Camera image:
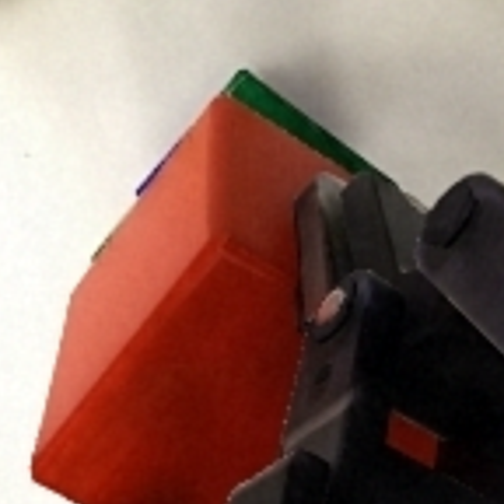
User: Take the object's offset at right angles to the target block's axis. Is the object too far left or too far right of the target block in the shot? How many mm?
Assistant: Left, 2.0 mm

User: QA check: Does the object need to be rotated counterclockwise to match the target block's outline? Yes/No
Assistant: No

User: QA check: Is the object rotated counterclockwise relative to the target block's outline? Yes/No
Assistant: Yes

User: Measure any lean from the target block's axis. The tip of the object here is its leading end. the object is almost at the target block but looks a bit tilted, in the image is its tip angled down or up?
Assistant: its tip is angled up.

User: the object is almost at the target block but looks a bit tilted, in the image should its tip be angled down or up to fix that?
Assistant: its tip should be angled down.

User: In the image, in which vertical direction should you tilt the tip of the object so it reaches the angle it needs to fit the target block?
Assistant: Down
